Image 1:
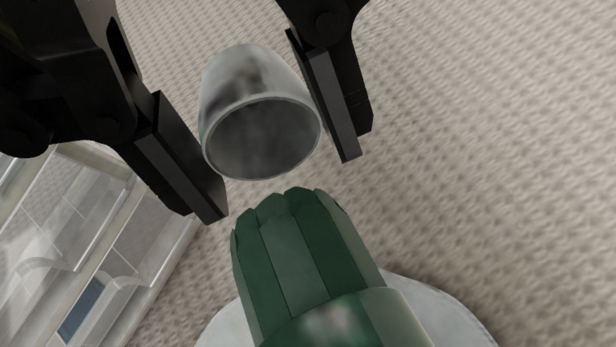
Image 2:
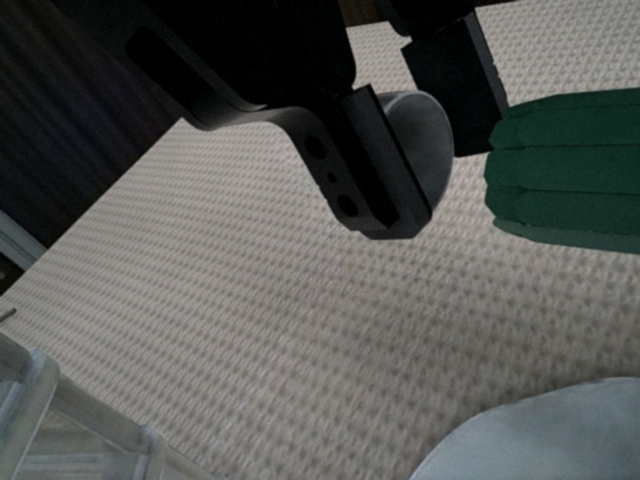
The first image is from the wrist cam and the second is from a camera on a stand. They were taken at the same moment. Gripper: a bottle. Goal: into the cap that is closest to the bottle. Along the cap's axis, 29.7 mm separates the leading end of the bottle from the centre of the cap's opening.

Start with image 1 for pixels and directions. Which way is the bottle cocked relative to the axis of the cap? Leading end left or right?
Left
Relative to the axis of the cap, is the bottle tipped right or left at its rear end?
Right
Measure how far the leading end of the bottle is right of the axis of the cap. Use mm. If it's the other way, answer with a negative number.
-2
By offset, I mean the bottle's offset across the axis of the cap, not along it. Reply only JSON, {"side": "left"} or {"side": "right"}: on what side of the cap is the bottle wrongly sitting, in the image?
{"side": "left"}
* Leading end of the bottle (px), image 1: (283,222)
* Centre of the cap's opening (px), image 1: (264,142)
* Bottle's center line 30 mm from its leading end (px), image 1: (327,325)
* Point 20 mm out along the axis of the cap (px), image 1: (280,191)
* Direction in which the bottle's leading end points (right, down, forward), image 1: [-0.37, -0.71, 0.60]
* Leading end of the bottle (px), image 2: (510,170)
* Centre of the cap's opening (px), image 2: (415,160)
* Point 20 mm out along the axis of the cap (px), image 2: (478,163)
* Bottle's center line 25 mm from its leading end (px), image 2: (632,172)
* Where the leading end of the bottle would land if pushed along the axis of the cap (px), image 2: (411,164)
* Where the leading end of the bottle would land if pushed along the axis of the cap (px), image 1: (259,145)
